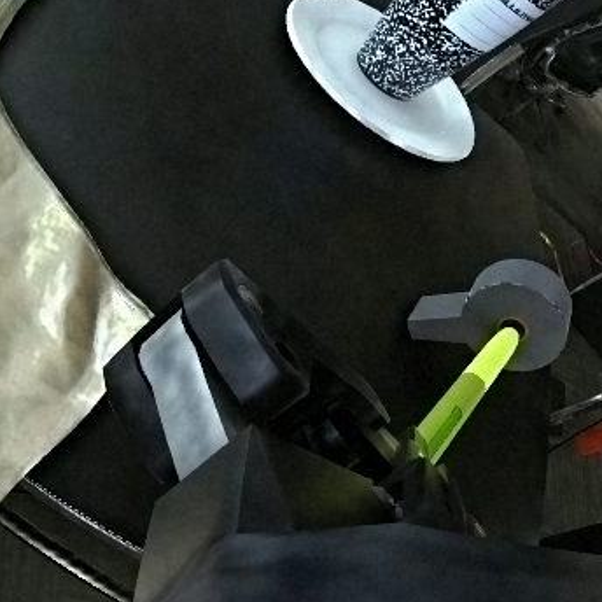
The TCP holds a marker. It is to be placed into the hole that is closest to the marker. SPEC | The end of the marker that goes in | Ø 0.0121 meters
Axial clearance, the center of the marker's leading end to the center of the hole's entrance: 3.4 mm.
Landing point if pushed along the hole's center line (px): (511, 331)
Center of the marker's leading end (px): (510, 335)

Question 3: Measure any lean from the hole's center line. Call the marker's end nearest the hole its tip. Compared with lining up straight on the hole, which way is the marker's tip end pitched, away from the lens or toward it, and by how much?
Away from the lens, 9°

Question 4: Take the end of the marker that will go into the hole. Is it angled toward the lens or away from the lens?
Away from the lens
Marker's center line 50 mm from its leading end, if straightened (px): (486, 405)
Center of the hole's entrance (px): (512, 330)
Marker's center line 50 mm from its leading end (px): (472, 384)
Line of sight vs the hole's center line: 38°
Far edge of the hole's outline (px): (509, 339)
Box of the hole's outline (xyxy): [499, 319, 525, 340]
